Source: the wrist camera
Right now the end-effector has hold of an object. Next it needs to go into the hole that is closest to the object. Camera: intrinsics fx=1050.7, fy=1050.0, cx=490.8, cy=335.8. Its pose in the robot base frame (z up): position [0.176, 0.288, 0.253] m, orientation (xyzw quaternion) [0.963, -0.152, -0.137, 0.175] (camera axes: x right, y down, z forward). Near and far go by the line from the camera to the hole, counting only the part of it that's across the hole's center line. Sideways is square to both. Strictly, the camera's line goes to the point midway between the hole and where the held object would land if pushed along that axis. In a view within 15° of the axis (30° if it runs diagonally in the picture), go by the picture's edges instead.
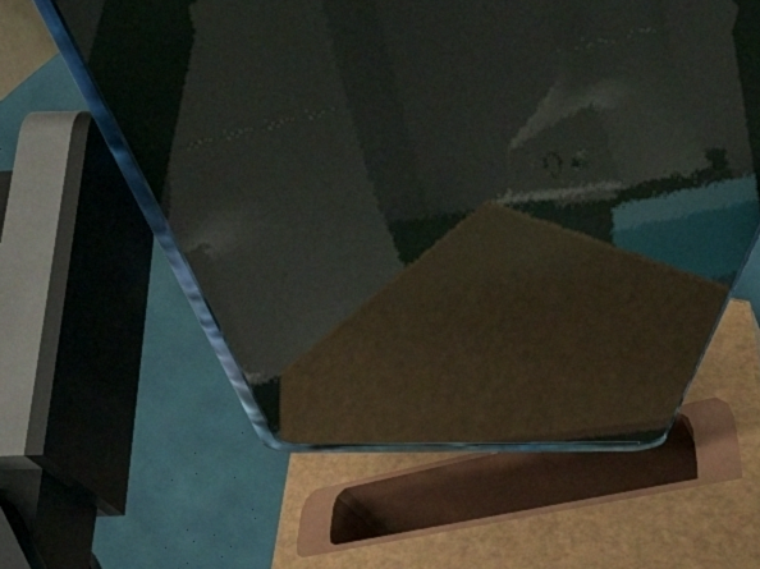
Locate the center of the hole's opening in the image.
[502, 480]
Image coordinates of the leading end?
[462, 432]
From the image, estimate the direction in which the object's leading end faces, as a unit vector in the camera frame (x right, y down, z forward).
[-0.02, 0.45, 0.89]
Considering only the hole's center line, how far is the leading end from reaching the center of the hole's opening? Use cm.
1.83 cm
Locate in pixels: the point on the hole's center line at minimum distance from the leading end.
[462, 433]
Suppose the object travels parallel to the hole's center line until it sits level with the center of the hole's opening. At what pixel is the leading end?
[502, 480]
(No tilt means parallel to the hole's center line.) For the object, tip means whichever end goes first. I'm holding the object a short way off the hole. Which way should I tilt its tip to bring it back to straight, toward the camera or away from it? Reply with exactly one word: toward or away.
toward
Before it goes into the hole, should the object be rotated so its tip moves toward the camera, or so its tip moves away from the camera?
It should be rotated so its tip moves toward the camera.
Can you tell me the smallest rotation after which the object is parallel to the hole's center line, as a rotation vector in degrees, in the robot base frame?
[-12, -13, 21]
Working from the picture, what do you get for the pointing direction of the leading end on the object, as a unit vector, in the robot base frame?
[-0.41, -0.66, -0.63]
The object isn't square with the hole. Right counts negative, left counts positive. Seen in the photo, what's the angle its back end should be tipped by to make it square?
13°
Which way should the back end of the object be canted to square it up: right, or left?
It should be canted left.
